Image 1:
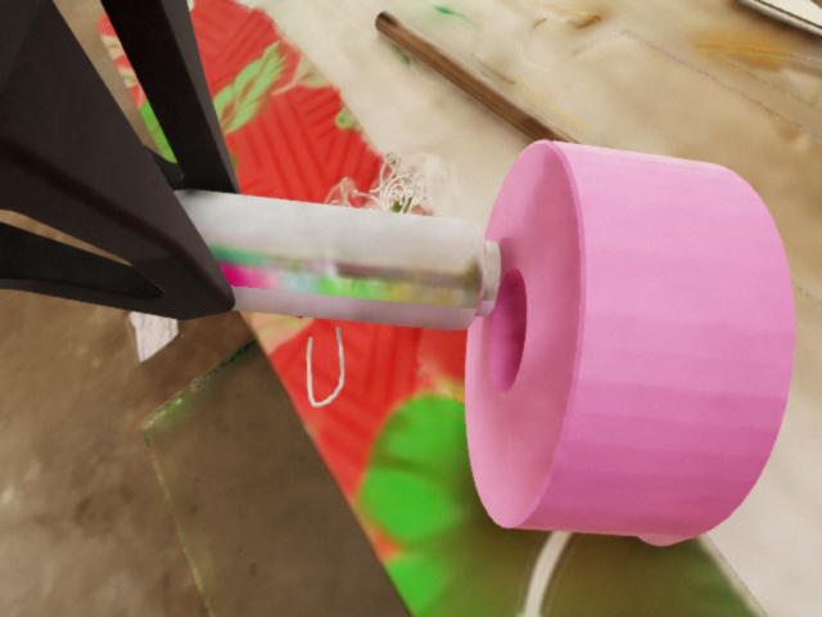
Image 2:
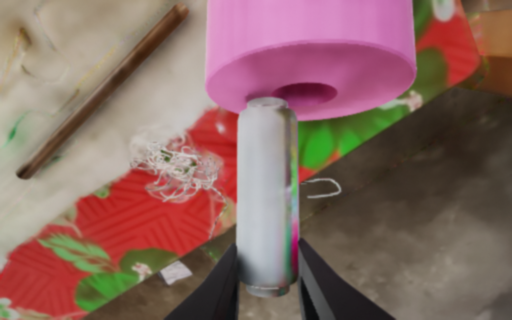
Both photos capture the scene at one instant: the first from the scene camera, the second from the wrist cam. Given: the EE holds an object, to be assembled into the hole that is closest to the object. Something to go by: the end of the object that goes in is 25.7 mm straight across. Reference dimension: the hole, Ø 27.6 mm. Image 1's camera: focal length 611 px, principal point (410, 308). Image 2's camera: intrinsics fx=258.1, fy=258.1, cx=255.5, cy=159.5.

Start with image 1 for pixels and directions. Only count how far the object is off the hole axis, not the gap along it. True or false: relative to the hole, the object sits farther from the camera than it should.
True
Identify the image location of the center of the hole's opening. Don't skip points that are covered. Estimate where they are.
(506, 330)
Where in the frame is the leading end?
(490, 279)
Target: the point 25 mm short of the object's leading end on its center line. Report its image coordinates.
(384, 268)
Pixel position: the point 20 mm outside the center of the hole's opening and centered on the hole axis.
(416, 321)
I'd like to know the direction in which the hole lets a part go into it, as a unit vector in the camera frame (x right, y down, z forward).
[0.99, 0.10, 0.12]
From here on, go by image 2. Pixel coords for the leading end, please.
(267, 104)
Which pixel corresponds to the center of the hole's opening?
(303, 95)
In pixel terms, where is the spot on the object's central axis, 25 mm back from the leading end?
(267, 161)
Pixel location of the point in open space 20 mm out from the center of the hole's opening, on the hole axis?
(303, 142)
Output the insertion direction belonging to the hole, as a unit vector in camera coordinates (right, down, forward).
[0.01, -0.99, 0.11]
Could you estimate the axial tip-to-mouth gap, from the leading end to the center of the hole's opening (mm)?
2.3
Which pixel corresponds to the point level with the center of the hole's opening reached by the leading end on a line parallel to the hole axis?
(267, 99)
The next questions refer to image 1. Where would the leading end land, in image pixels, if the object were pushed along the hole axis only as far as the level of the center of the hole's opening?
(499, 280)
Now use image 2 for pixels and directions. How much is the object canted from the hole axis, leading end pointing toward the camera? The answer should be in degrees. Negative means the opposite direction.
0
